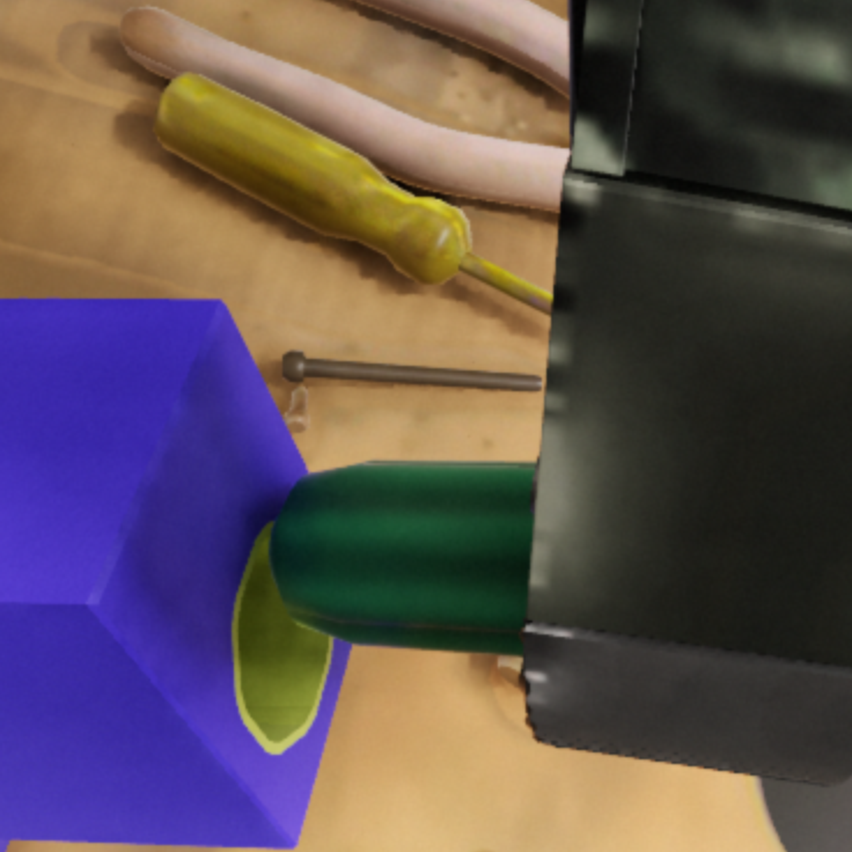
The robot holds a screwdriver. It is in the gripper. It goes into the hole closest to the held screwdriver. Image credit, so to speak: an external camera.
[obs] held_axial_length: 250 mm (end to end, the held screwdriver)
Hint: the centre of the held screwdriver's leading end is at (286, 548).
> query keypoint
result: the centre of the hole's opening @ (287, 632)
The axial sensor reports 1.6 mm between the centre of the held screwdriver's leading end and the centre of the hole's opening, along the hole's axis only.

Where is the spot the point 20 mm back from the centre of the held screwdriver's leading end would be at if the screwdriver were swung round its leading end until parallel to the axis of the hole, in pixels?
(446, 551)

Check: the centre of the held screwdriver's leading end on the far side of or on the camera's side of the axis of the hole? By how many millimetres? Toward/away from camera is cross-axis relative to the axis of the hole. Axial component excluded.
camera's side, 5 mm

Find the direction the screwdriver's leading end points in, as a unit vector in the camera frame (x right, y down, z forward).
[-1.00, -0.04, 0.06]

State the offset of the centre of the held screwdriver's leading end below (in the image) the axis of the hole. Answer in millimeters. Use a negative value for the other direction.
-10

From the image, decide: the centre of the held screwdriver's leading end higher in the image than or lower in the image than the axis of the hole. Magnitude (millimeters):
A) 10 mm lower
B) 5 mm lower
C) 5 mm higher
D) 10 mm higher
D

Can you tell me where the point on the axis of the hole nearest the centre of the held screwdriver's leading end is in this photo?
(299, 632)

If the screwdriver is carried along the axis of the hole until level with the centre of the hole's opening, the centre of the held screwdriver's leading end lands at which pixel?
(274, 548)
